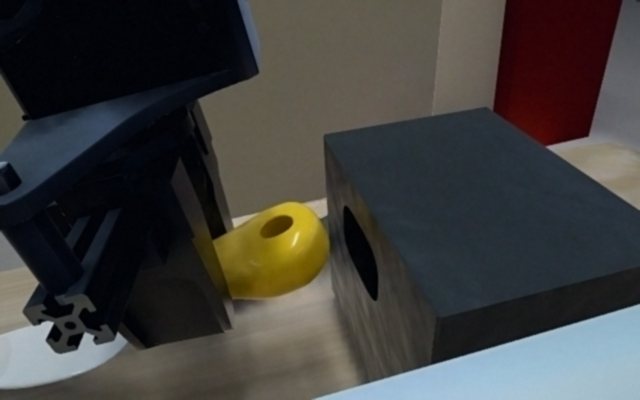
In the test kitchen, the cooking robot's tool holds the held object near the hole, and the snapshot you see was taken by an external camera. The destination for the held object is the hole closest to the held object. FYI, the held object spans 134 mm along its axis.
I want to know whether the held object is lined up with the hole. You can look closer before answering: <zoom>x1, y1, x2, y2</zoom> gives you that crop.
<zoom>180, 90, 430, 340</zoom>
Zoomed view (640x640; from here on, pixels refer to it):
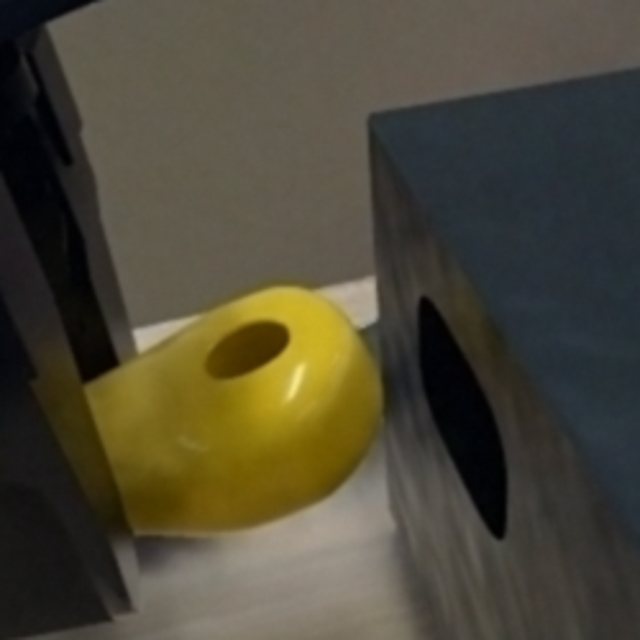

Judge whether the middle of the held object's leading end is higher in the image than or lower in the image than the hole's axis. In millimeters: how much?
7.6 mm higher

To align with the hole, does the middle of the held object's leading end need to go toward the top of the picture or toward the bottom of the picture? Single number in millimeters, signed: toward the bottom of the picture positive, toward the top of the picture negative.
7.6
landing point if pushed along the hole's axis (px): (436, 345)
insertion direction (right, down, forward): [0.96, -0.19, 0.19]
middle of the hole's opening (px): (458, 412)
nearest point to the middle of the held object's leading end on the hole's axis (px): (391, 427)

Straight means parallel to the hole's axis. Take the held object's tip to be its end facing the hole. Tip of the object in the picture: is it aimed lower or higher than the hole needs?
higher
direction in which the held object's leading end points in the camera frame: [0.92, -0.37, -0.13]

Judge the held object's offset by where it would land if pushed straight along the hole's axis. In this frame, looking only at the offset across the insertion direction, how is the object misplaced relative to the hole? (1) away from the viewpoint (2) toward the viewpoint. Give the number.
1

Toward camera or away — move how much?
3.1 mm toward the camera.
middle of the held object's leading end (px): (371, 358)
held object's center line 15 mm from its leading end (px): (246, 408)

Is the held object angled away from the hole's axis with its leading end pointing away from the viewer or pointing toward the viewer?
toward

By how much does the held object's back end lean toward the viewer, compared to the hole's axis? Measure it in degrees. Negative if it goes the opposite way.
-19.0
